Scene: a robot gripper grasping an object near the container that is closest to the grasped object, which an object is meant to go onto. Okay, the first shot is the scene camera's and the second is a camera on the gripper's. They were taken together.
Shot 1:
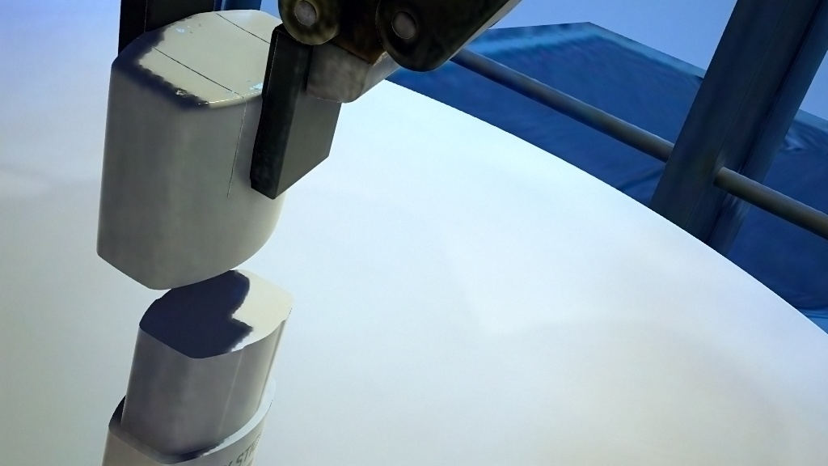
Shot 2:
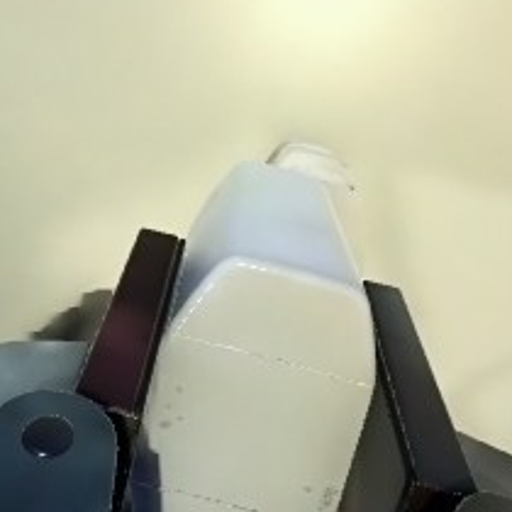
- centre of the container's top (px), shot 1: (222, 309)
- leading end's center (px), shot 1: (195, 227)
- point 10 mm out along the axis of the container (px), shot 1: (231, 272)
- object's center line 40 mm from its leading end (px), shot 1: (223, 71)
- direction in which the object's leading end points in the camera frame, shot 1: [-0.28, 0.77, 0.57]
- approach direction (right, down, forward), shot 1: [-0.29, 0.86, 0.42]
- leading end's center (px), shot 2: (252, 273)
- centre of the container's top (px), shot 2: (305, 268)
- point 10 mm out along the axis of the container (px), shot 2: (308, 281)
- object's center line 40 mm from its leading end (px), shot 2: (248, 410)
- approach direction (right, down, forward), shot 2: [0.07, -0.03, 1.00]
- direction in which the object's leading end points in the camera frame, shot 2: [0.05, -0.21, 0.98]
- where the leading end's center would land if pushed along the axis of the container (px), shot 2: (254, 253)
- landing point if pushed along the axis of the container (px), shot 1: (181, 286)
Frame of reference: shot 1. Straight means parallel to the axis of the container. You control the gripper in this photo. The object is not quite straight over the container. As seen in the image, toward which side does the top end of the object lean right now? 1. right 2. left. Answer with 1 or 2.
2
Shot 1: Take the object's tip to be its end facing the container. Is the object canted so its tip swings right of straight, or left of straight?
Right
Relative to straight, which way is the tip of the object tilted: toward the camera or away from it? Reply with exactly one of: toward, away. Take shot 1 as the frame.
away
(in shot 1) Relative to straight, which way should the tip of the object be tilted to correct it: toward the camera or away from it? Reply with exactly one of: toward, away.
toward
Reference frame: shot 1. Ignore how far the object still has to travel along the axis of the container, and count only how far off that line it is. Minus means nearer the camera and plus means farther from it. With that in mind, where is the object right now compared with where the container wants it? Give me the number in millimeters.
+6.0 mm
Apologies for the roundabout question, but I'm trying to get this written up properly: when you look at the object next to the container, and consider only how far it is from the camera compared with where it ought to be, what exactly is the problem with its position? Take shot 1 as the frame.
It's too far from the camera
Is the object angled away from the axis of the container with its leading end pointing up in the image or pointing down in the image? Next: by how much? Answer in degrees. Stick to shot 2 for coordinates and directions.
up, 10°
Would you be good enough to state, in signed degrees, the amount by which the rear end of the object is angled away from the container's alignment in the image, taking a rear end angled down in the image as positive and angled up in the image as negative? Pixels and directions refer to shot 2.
+10°
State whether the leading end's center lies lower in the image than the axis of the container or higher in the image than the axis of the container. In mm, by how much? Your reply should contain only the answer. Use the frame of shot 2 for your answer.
higher, 3.1 mm
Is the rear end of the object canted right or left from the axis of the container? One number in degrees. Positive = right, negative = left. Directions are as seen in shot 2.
+1
